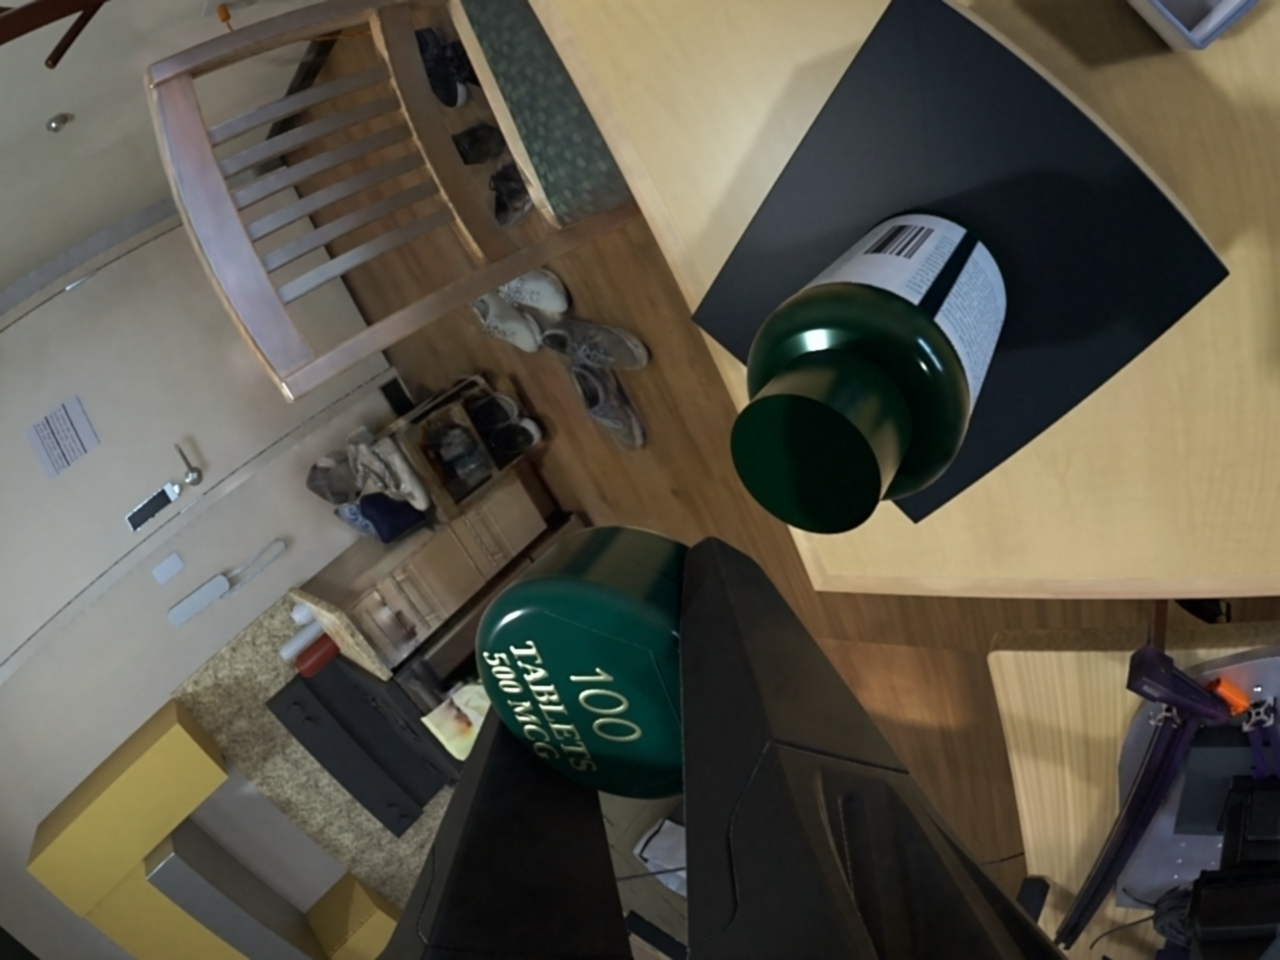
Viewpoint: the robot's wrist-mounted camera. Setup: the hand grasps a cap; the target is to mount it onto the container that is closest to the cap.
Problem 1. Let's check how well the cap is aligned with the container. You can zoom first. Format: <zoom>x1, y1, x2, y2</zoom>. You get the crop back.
<zoom>490, 300, 970, 780</zoom>
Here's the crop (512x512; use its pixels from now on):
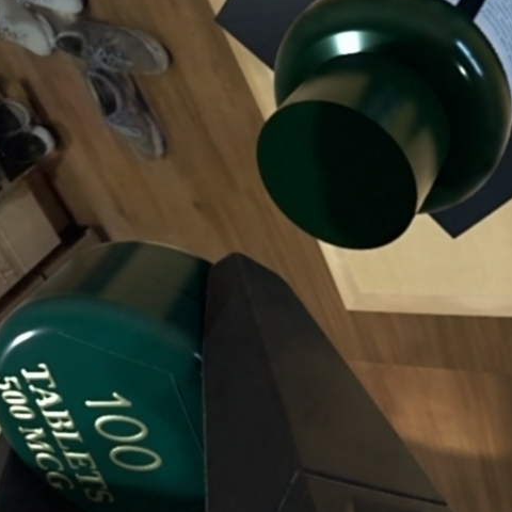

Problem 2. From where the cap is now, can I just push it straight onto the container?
Not yet. Swing the cap's back end 5° to the left and 21° away from the viewer, pivoting on its leading end. Shift the cap 3.6 mm to the right and 9.3 mm toward the viewer. Then guide it straight on.
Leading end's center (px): (161, 358)
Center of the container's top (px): (333, 179)
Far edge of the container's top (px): (295, 226)
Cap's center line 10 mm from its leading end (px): (133, 400)
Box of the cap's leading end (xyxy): [44, 238, 293, 457]
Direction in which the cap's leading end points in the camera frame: [0.38, -0.38, 0.84]
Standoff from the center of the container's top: 42.3 mm
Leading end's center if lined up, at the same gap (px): (200, 351)
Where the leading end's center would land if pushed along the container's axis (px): (295, 196)
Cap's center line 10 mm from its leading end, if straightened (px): (119, 406)
